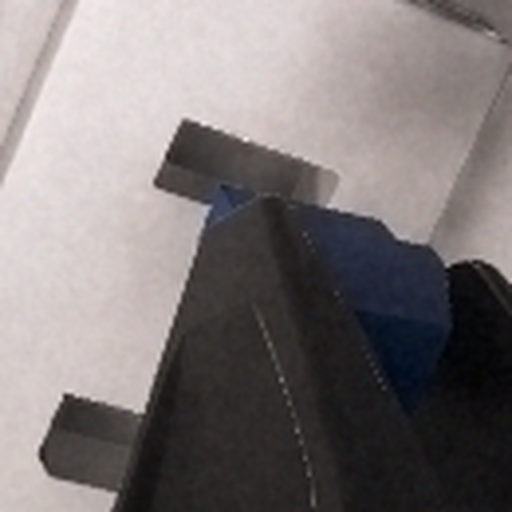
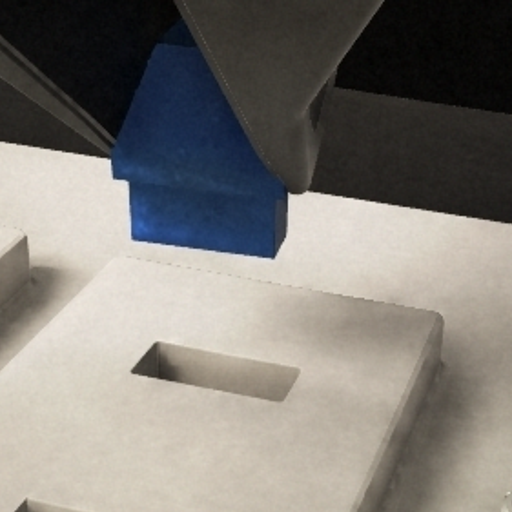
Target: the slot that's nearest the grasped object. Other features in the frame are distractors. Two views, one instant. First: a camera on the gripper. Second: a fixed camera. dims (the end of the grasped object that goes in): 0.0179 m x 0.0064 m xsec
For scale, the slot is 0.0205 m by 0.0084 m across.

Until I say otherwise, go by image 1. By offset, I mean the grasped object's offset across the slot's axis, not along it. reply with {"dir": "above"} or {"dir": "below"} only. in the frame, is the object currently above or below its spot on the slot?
{"dir": "above"}

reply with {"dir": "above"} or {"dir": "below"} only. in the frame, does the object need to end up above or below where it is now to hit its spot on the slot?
{"dir": "below"}

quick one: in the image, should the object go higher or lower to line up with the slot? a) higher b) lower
b

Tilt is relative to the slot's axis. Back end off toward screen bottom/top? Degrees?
Toward screen bottom, 2°

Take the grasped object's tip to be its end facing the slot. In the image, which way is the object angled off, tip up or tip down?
Tip up

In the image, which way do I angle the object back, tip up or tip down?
Tip down

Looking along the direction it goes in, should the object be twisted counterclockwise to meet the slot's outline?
No.

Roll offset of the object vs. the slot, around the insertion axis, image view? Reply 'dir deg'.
ccw 5
